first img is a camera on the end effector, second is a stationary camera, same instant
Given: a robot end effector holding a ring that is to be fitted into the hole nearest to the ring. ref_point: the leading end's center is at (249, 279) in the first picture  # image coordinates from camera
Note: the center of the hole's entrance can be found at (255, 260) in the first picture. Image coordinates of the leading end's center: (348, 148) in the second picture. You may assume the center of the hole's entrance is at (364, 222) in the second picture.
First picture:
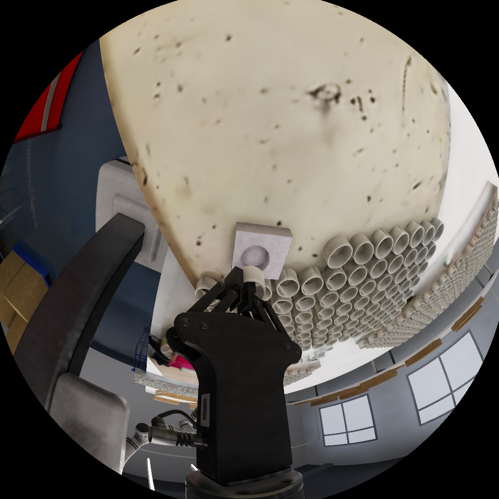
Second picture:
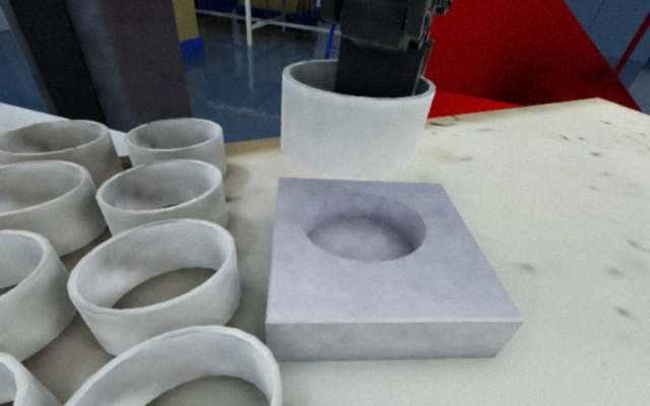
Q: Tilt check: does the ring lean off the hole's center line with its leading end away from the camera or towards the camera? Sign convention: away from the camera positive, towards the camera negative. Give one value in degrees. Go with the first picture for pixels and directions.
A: 1
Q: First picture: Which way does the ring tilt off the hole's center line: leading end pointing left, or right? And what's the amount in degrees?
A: 0°
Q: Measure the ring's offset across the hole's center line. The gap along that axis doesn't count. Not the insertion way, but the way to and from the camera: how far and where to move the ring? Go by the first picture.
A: 6 mm closer to the camera
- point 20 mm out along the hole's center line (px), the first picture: (256, 274)
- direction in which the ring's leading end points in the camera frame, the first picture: [-0.03, -0.59, 0.81]
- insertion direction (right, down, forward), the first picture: [-0.03, -0.60, 0.80]
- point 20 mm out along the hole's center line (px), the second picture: (378, 162)
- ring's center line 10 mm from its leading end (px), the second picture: (354, 110)
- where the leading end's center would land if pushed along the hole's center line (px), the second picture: (339, 210)
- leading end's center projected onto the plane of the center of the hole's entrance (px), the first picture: (248, 264)
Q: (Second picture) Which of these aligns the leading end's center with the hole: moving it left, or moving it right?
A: right
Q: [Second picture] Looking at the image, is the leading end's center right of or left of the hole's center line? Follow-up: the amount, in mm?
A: 8 mm left
